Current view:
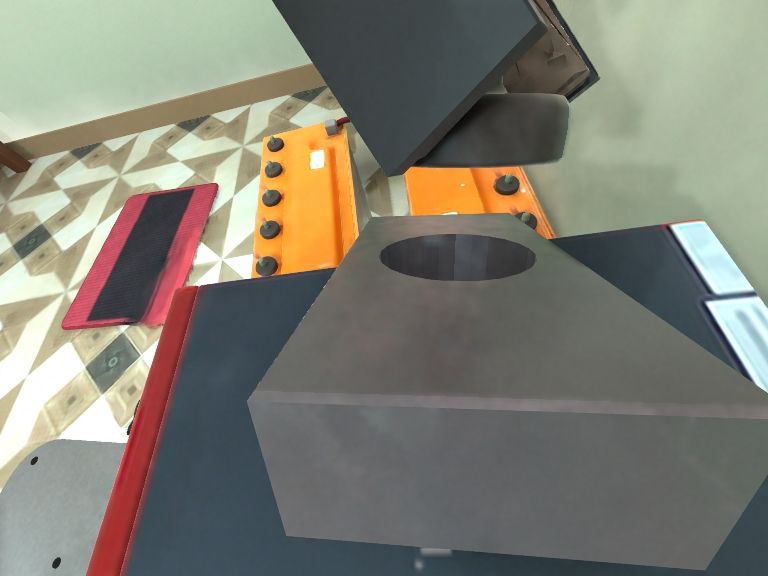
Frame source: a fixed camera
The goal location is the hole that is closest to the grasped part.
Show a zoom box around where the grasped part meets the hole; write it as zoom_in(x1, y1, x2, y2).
zoom_in(320, 30, 620, 330)
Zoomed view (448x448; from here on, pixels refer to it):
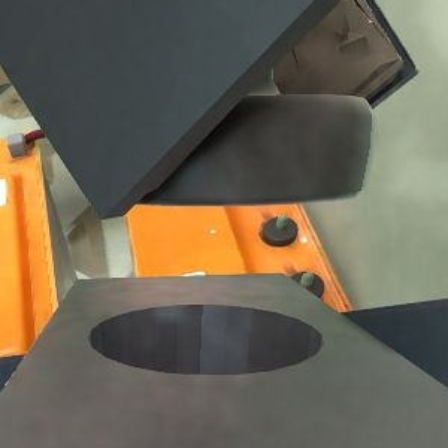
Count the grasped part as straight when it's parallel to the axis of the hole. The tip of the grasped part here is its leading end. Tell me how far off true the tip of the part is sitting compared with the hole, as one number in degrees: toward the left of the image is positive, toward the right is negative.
2°
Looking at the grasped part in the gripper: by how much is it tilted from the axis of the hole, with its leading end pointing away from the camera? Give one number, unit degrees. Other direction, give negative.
2
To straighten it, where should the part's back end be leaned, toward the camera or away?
It should be leaned away from the camera.
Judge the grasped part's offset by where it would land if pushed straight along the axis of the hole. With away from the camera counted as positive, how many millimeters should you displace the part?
1.7 mm
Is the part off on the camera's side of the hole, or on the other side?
the camera's side
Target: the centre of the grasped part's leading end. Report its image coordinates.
(222, 195)
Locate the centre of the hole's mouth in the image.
(200, 332)
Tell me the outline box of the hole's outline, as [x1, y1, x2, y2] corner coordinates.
[87, 304, 323, 375]
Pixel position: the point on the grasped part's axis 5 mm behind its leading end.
(225, 156)
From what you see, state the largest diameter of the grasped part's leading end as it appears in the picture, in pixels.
271
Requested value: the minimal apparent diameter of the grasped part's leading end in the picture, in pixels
19
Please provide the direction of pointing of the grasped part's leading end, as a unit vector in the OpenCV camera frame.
[0.03, 0.90, 0.43]
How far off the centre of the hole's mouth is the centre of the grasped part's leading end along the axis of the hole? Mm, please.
20.8 mm
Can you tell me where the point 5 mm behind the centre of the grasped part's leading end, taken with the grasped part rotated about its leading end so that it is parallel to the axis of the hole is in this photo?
(224, 156)
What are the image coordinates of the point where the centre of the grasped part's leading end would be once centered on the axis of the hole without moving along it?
(205, 195)
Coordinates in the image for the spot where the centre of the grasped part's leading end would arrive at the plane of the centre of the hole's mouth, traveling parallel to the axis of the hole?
(214, 335)
